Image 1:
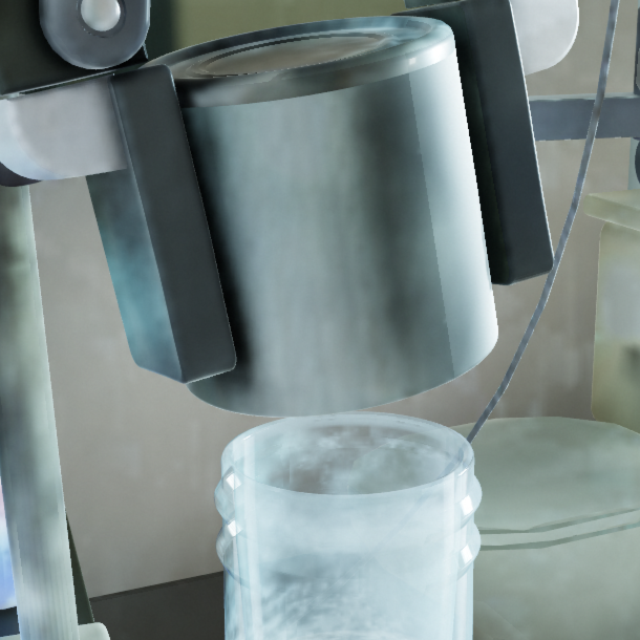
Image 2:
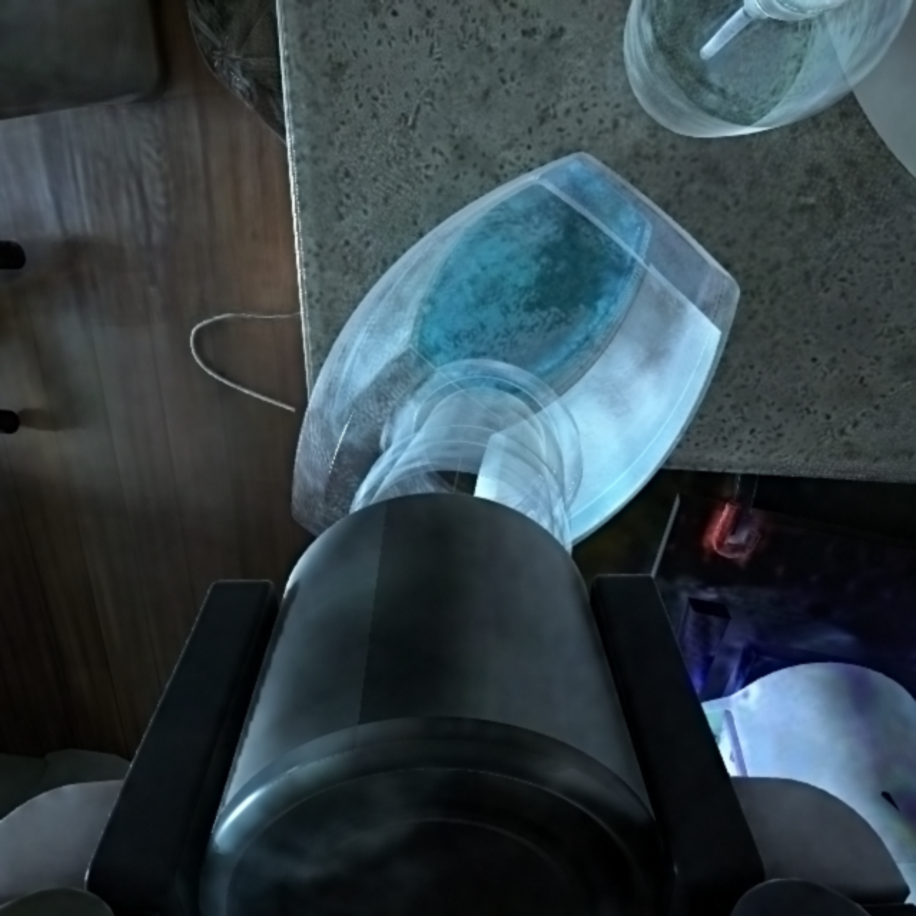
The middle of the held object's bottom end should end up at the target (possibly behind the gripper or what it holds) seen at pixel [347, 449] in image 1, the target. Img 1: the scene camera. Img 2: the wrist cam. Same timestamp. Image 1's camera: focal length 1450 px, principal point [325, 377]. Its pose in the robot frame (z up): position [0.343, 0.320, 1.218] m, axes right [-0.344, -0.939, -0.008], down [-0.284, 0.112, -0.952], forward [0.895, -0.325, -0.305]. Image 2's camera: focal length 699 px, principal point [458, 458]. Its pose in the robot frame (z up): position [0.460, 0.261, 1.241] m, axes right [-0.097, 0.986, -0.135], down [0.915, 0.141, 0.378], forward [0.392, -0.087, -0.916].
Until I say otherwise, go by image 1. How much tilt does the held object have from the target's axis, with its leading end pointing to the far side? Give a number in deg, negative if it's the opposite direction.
4

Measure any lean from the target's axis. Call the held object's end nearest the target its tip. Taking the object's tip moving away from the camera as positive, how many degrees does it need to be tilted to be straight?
-4°

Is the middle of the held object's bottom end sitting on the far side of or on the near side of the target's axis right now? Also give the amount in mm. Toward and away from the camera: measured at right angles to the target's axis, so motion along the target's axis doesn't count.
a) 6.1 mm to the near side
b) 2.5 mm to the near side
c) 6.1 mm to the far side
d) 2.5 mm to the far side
d

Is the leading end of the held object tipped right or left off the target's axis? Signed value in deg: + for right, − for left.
8

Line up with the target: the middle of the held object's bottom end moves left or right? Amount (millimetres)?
0.9 mm right

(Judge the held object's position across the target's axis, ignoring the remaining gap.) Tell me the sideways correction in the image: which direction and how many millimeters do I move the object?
Right, 0.9 mm
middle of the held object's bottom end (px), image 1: [340, 354]
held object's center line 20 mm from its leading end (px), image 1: [318, 213]
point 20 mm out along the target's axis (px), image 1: [347, 308]
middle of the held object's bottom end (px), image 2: [437, 626]
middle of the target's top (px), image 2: [451, 563]
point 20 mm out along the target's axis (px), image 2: [429, 643]
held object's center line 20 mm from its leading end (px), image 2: [436, 733]
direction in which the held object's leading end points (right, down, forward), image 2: [-0.02, -0.38, 0.92]
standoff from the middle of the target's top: 12.8 mm
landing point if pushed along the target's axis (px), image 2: [450, 577]
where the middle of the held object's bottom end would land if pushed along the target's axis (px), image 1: [341, 443]
